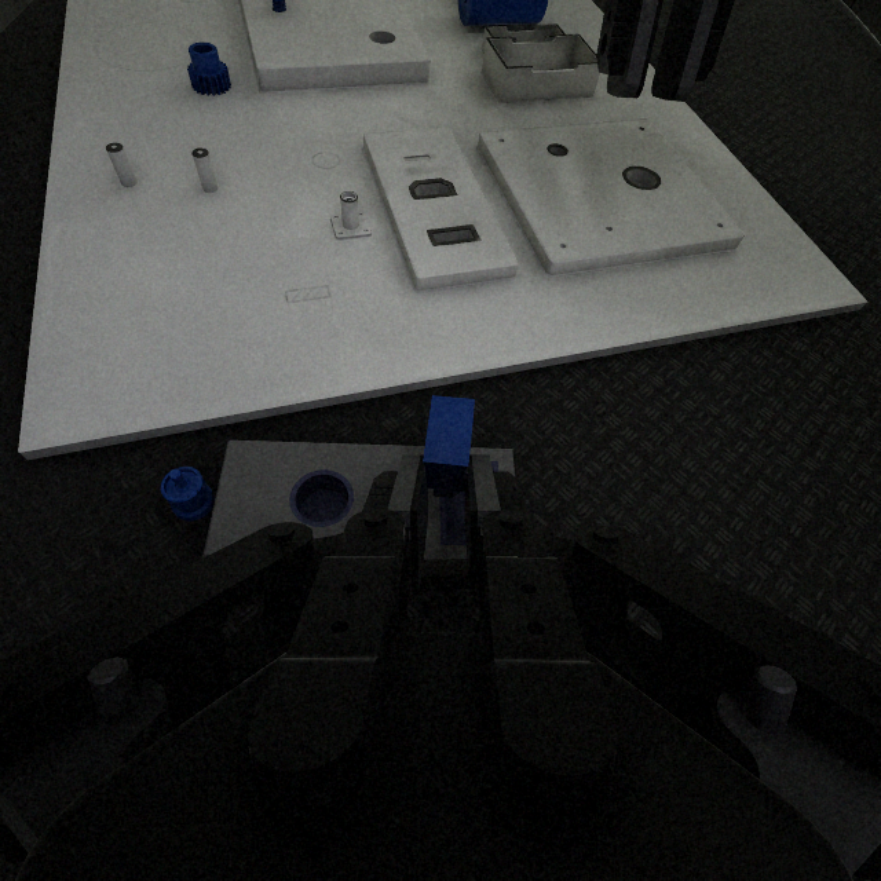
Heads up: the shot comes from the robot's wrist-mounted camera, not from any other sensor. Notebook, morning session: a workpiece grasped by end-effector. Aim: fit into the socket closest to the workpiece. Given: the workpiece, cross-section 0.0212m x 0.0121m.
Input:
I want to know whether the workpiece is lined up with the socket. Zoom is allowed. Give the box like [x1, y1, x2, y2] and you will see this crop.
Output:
[360, 390, 540, 570]
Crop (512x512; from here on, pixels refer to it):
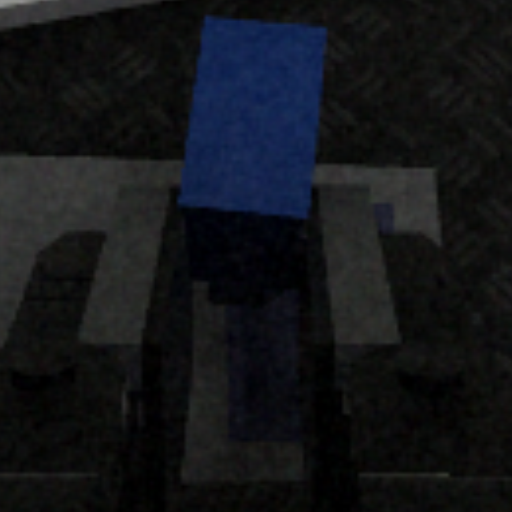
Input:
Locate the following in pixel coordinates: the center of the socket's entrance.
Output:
(314, 316)
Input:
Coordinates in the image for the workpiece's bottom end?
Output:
(252, 236)
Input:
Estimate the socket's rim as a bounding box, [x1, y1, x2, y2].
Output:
[239, 217, 394, 422]
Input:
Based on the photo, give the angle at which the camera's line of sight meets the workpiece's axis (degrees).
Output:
25°
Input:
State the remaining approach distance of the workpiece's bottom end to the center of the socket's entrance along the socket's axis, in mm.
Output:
20.0 mm
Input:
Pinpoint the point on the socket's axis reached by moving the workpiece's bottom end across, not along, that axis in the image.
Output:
(337, 239)
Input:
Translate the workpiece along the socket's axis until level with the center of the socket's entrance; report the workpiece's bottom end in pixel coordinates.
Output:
(236, 314)
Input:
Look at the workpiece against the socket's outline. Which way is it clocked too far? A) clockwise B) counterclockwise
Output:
A
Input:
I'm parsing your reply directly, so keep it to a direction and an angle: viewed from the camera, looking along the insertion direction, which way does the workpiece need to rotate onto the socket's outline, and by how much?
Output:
counterclockwise 7°
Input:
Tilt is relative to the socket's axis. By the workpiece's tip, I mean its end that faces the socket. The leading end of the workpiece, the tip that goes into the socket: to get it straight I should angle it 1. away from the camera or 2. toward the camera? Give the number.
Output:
2
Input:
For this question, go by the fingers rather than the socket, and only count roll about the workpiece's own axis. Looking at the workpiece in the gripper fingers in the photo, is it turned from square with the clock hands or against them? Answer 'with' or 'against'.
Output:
with
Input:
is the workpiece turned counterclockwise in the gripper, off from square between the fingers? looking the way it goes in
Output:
no
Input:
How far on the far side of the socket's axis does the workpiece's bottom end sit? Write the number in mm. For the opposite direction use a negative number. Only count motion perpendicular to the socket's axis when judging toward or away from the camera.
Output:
-2.3
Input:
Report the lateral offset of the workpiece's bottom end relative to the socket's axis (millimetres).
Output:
9.4 mm
